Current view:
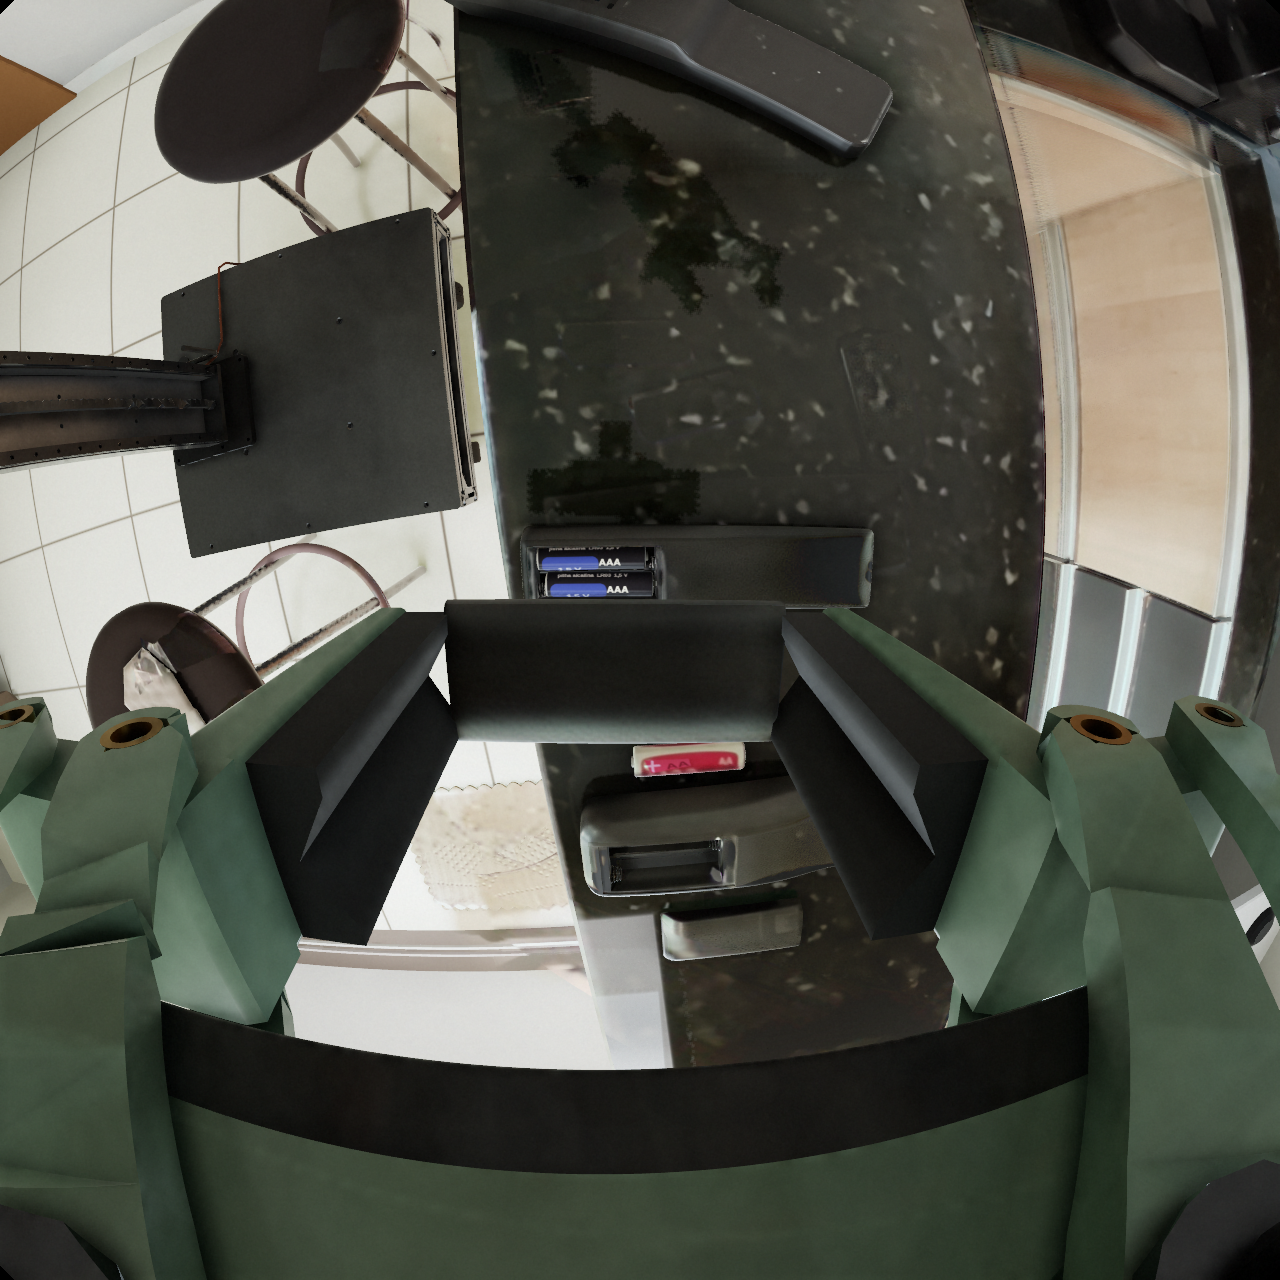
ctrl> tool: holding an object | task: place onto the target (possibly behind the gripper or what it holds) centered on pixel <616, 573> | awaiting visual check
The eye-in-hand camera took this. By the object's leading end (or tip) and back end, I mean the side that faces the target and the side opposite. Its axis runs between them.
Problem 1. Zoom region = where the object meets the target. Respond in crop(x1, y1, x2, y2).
crop(420, 340, 870, 790)
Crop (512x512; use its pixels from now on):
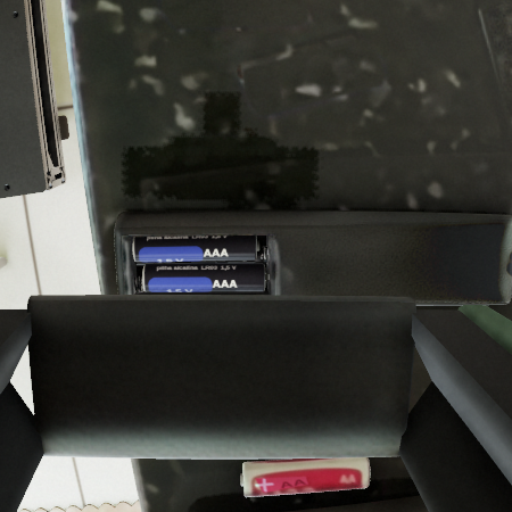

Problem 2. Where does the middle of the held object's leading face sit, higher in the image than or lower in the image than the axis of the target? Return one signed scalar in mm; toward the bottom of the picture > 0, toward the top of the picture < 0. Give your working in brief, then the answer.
Leading end at x=221, y=378, target at x=223, y=266
Gap along the axis ≈ 145.3 mm
Pushed straight on, it lands at x=220, y=223
Its miss has a component of 42.3 px toward the top of the picture
Scale that way ≈ 2.86 px/mm
Offset = 42.3 / 2.86 = 14.8 mm
Final answer: -14.8

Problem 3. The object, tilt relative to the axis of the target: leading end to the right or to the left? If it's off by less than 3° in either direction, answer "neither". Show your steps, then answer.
Leading end at x=221, y=378
10 mm back along its center line: x=221, y=405
If it were straight, that would be at x=222, y=406
The difference has a component of 0.1 px to the left
At about 7.86 px/mm, that's 0.1 / 7.86 = 0.0 mm
Its back end leans asin(0.0 / 10) = 0° that way
Final answer: neither
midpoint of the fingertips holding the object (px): x=221, y=372
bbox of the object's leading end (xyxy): [31, 294, 412, 453]
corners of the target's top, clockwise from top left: x=113, y=227, x=333, y=225, x=330, y=305, x=116, y=307
